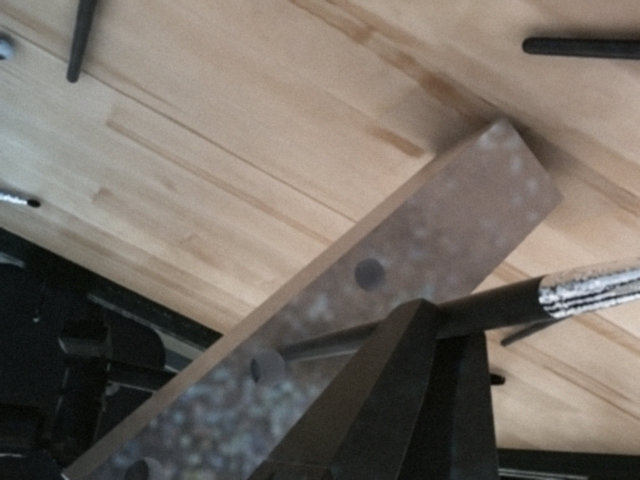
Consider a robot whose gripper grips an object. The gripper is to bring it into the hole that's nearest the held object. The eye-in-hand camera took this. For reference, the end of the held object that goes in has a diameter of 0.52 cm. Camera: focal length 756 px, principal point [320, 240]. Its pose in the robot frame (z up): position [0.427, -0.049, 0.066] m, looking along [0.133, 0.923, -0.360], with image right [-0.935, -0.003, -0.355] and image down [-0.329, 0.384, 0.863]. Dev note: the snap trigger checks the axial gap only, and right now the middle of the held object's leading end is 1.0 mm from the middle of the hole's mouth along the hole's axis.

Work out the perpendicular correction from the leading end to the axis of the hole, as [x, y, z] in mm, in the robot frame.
[3.3, -1.5, 5.8]
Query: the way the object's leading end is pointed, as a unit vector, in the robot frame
[0.41, 0.91, 0.00]
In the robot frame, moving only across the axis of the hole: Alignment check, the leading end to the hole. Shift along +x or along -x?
+x
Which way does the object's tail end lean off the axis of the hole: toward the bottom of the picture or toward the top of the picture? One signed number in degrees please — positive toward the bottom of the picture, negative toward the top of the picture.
0
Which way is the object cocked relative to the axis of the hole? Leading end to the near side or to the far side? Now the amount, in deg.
0 degrees
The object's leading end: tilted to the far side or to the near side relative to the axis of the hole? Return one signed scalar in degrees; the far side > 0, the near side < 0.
0
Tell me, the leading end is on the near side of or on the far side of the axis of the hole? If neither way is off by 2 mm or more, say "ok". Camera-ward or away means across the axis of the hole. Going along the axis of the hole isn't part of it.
far side
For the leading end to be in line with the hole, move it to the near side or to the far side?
near side
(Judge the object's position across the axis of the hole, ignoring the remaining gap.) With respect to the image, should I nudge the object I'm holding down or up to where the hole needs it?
down
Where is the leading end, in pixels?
[289, 353]
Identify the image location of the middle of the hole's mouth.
[267, 367]
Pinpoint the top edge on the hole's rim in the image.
[263, 348]
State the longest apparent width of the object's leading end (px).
17
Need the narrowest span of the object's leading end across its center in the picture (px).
15
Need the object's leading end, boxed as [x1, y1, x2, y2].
[281, 344, 296, 361]
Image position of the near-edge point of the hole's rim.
[249, 371]
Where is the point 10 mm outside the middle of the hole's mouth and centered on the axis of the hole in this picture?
[280, 365]
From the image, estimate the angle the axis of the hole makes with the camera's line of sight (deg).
19
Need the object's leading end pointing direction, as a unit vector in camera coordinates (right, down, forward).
[-0.39, 0.21, 0.90]
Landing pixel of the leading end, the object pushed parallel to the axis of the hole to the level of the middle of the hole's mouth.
[287, 353]
